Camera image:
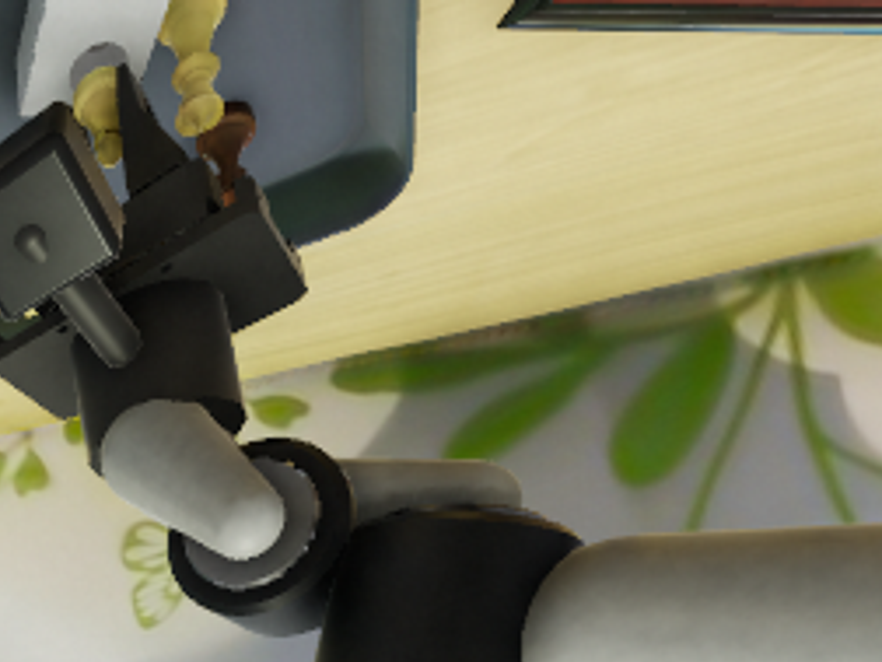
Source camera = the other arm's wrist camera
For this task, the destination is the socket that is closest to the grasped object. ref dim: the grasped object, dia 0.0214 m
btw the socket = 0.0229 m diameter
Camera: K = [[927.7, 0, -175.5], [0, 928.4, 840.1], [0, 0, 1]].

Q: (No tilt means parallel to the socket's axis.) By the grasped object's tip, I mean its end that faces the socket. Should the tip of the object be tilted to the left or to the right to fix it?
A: The tip should be tilted to the right.
